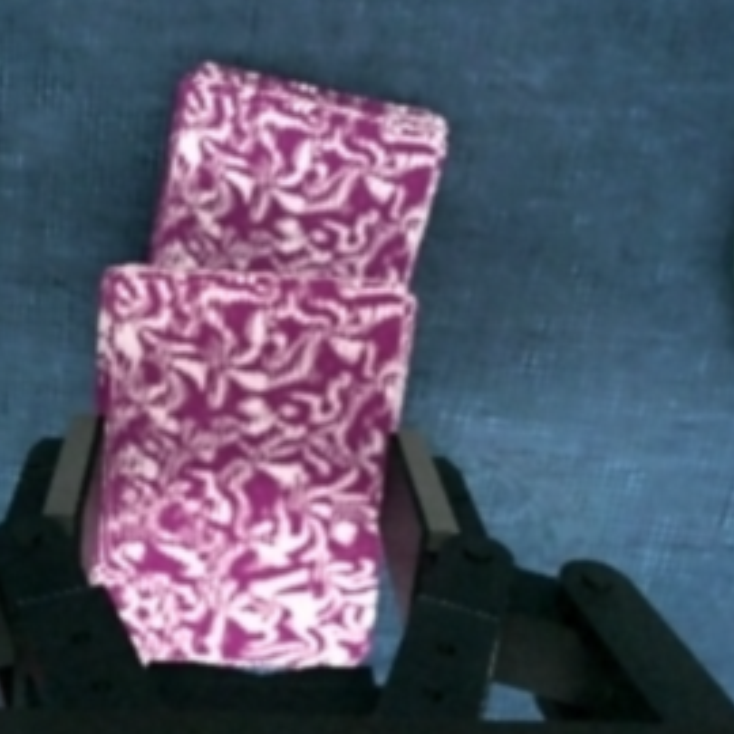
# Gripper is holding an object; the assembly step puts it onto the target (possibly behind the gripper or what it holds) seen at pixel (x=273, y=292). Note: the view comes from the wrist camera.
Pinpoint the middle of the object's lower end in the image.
x=242, y=469
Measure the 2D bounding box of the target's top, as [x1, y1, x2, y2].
[116, 76, 449, 482]
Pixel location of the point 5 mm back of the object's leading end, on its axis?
x=243, y=482
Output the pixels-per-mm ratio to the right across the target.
4.4
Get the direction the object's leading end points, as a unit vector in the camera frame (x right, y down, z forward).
[-0.08, -0.29, 0.95]
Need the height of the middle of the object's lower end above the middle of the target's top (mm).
28.6 mm
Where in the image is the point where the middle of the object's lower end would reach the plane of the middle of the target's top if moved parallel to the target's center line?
x=251, y=405
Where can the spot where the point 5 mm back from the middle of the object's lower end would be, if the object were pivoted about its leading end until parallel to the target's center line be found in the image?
x=240, y=482
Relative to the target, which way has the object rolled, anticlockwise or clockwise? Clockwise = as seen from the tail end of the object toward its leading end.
Anticlockwise
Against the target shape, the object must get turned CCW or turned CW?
CW
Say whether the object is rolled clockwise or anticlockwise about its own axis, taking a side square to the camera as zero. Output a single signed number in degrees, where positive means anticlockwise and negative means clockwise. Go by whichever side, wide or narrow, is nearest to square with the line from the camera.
-8
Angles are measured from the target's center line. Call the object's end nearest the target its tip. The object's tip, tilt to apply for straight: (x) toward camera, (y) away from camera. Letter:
x
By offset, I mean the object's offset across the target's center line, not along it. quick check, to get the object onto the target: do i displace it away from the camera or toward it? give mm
toward the camera, 29.1 mm
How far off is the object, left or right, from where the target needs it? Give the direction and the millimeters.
1.5 mm left
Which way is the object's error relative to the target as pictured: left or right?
Left
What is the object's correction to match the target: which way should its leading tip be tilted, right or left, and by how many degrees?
Right, 6 degrees
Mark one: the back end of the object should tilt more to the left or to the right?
left
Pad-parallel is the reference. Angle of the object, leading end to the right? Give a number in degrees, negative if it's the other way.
-1
